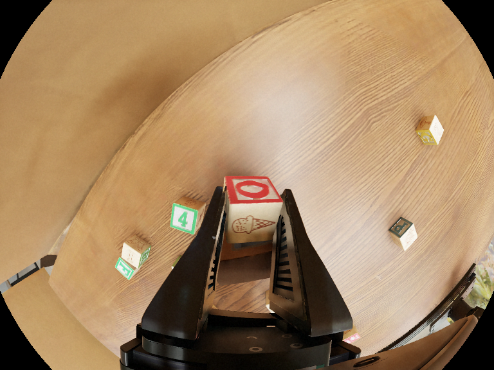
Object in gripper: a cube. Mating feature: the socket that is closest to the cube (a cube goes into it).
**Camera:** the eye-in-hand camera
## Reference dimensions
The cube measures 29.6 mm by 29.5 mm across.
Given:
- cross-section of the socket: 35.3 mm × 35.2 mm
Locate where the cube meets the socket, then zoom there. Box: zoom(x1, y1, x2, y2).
zoom(130, 150, 300, 320)
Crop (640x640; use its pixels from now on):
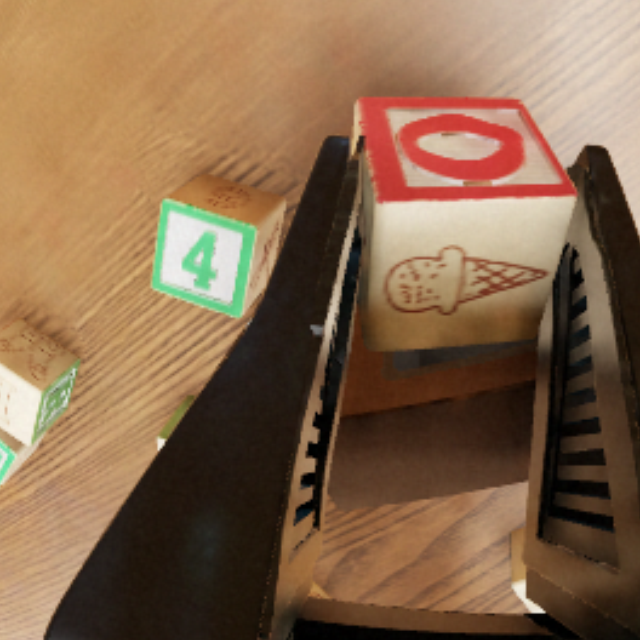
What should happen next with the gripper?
Swing the cube's rear end 20° left and 10° away from the camera, pivoting on its leading end. Turn it 10° clockwise, as seen from its rear end. Move the cube 6.8 mm right and 13.7 mm away from the camera. Then push it straight in.
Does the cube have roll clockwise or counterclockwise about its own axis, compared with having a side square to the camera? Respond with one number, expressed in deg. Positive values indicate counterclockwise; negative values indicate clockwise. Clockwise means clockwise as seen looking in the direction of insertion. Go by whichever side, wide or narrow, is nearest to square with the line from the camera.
+18
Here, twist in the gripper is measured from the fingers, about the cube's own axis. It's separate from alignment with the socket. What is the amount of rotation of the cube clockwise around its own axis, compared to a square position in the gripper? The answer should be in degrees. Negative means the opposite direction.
-12
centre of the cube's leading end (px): [437, 286]
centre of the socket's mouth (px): [477, 296]
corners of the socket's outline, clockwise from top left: [398, 266], [548, 231], [576, 332], [392, 372]
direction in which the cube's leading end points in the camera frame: [-0.12, 0.86, 0.50]
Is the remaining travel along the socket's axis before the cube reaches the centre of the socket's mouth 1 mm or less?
no
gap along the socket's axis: 15.5 mm
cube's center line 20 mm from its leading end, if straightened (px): [405, 191]
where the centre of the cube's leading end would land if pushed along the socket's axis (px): [458, 348]
